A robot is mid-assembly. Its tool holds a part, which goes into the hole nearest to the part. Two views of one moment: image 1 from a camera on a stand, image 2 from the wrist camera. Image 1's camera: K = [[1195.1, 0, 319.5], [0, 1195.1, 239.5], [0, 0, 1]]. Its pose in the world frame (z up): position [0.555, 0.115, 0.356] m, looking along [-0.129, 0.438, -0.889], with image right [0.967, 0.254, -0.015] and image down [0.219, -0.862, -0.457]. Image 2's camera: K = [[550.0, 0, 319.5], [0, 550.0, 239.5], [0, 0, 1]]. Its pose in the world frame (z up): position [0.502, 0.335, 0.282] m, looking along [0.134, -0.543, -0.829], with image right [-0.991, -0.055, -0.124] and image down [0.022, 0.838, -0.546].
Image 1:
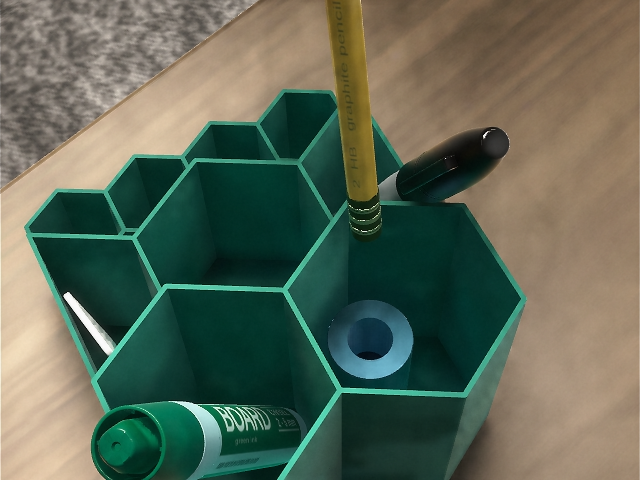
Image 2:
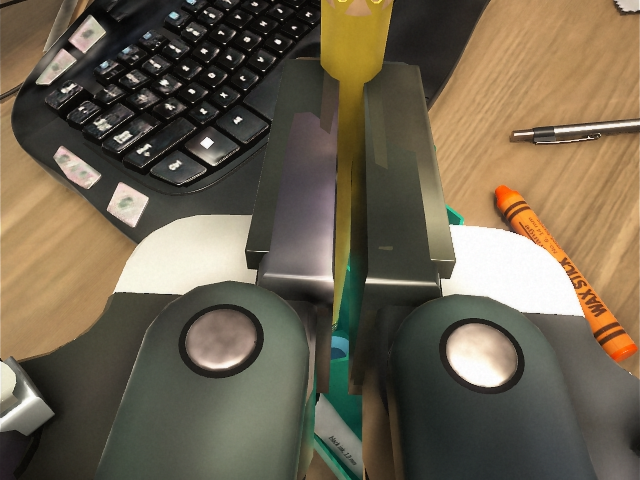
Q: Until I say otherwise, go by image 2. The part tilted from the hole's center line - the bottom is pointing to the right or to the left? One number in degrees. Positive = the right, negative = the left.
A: -4
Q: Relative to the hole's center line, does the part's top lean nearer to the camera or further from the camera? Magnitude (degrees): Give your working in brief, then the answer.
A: If it were straight, the part would be seen about 25° from end-on
It's seen about 12° from end-on
Its top leans 25 - 12 = 13° nearer to the camera, so its bottom points further from the camera
Answer: Nearer, 13 degrees
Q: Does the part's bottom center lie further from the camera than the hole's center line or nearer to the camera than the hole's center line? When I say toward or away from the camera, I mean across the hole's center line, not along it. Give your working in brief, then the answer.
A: Image 2: bottom at [326, 324], hole at [332, 360]
Image 1: bottom at [366, 231], hole at [370, 338]
Let g be the gap along the axis, d the offset away from image 2's camera, and s the offset to the right in image 2
s ≈ 1.6 mm
In image 2 it looks 13.4 mm out along the axis: 0.37 g + 0.93 d - 0.01 s = 13.4
In image 1 it looks 26.3 mm out along the axis: 0.38 g - 0.92 d - 0.11 s = 26.3
Solving: g = 53.3 mm, d = -6.8 mm
Answer: Nearer
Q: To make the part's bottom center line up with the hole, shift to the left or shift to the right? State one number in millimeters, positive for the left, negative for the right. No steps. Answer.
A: 1.6
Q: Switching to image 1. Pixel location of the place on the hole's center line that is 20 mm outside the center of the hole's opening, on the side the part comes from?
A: [371, 310]
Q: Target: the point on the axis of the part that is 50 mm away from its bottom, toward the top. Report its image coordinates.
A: [350, 78]
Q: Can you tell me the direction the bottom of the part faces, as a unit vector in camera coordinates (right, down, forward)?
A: [0.10, 0.65, 0.75]
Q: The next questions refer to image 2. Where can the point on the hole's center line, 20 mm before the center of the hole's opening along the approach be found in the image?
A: [328, 343]
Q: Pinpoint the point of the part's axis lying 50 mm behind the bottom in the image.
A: [330, 287]
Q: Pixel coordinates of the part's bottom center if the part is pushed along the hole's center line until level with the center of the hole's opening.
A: [340, 373]
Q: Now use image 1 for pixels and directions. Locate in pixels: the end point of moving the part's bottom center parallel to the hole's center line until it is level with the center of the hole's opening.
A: [363, 317]
